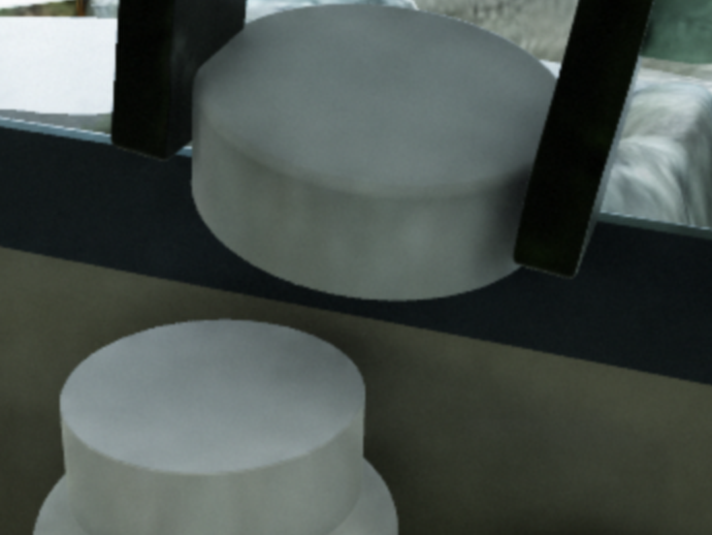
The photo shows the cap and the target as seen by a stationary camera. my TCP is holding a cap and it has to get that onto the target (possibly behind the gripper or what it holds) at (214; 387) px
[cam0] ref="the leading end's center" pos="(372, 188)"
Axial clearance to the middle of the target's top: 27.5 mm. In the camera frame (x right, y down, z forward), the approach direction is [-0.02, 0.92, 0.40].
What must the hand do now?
Swing the cap's tail end 4 degrees left and 13 degrees to the far side, pivoting on its leading end. Shift the cap 21.2 mm left and 3.9 mm to the near side. Then slide it straight on.
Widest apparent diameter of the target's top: 306 px
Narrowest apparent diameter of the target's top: 154 px
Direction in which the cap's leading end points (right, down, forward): [-0.10, 0.80, 0.60]
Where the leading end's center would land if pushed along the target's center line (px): (367, 371)
